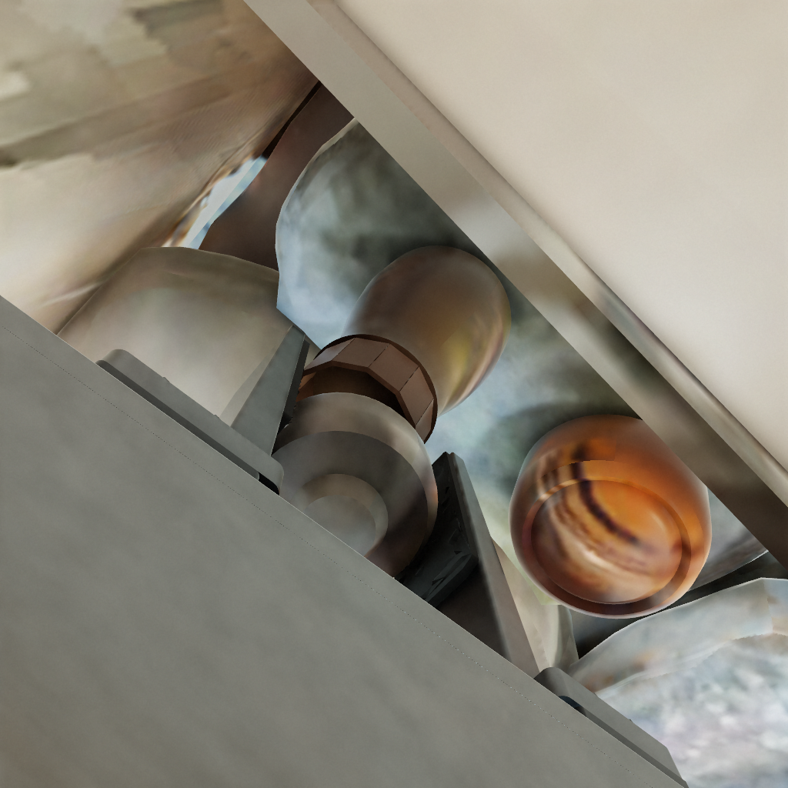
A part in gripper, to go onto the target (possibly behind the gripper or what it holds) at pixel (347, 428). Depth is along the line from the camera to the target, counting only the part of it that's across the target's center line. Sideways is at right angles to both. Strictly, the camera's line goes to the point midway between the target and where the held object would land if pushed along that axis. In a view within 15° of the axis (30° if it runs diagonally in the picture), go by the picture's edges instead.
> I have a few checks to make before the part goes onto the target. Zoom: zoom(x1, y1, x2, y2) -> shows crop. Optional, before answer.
zoom(190, 380, 500, 690)
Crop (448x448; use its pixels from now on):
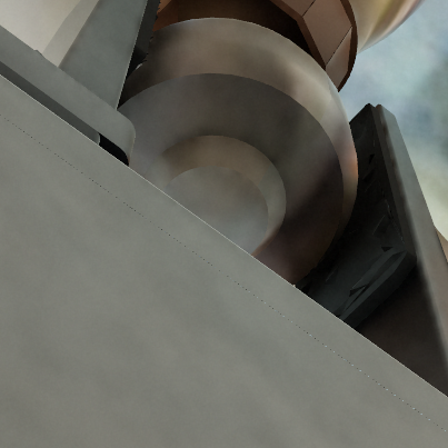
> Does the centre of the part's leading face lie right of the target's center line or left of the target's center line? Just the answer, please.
right
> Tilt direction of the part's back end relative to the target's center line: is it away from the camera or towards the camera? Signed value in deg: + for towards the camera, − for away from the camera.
17
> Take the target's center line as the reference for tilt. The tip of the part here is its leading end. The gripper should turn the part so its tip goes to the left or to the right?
So the tip goes to the right.
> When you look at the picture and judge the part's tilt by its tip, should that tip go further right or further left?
The tip should go further right.
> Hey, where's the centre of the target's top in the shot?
[226, 70]
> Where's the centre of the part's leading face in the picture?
[215, 138]
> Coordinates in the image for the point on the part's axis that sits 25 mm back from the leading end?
[211, 213]
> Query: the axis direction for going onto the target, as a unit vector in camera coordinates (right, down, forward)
[0.30, -0.39, 0.87]
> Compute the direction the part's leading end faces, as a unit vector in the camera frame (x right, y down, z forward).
[-0.05, -0.31, 0.95]
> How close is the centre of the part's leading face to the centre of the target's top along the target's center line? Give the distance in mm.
20.2 mm
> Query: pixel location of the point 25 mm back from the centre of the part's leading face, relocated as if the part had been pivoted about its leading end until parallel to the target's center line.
[149, 225]
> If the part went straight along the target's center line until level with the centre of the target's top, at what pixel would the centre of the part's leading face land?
[257, 82]
